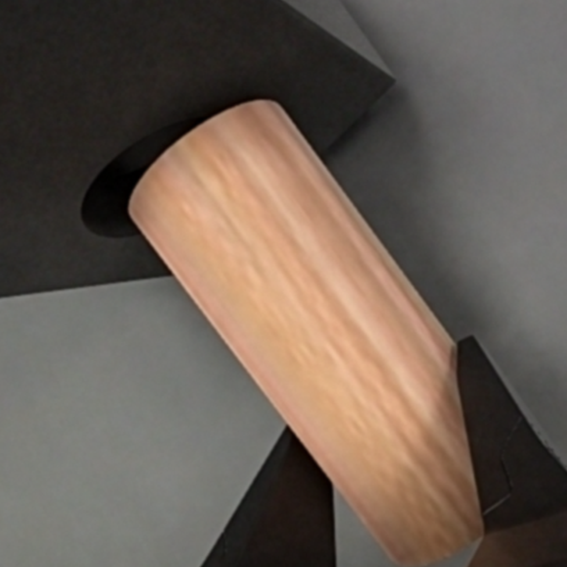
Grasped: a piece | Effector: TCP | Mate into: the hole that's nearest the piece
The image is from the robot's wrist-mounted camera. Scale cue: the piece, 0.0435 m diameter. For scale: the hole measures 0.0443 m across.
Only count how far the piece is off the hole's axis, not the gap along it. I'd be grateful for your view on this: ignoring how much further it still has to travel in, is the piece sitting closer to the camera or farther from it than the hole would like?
closer

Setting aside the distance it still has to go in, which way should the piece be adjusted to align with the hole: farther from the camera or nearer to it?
Farther

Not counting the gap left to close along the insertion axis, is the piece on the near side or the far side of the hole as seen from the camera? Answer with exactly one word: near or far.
near

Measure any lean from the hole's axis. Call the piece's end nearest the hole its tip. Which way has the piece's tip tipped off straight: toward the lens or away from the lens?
Toward the lens, by 6°.

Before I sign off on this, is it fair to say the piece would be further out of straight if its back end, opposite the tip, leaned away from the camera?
Yes

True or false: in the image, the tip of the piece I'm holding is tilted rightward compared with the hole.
False

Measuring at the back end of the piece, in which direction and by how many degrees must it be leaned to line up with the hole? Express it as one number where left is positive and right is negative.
+3°

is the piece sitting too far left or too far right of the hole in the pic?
too far right

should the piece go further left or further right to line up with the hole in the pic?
further left

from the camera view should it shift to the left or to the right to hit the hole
to the left
